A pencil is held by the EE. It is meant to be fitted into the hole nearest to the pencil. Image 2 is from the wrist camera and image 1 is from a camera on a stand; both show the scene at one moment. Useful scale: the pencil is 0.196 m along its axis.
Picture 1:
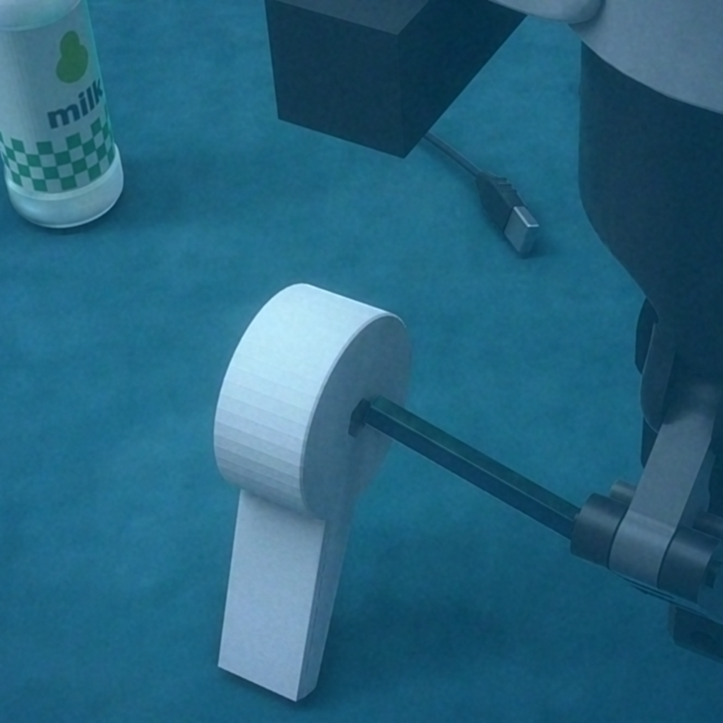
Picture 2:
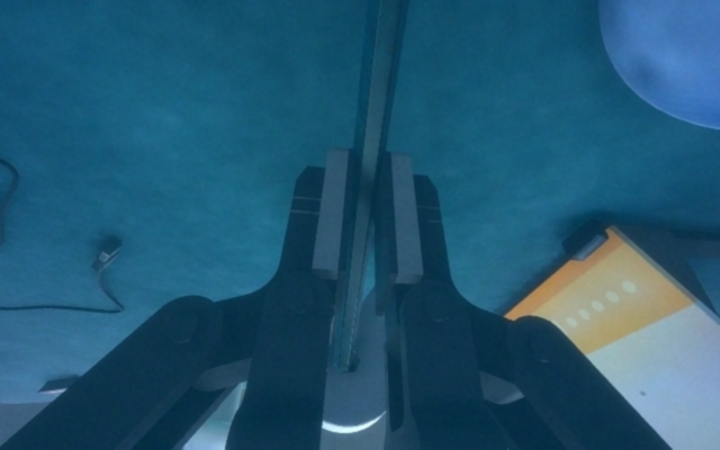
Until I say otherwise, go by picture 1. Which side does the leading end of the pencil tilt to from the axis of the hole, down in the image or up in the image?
up
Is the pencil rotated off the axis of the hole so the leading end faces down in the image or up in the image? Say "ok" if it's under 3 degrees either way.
up
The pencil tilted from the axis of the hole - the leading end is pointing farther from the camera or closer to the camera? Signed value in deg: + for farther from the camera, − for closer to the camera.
-12
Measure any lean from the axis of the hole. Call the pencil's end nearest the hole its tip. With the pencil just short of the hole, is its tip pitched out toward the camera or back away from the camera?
Out toward the camera
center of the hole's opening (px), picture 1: [359, 417]
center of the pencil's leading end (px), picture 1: [372, 409]
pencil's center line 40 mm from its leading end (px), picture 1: [518, 492]
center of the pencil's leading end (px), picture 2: [342, 363]
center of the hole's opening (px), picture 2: [348, 361]
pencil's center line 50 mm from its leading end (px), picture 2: [351, 290]
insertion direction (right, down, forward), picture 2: [-0.09, 0.57, 0.81]
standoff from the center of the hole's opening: 2.2 mm
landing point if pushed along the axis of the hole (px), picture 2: [342, 364]
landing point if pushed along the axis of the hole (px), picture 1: [364, 406]
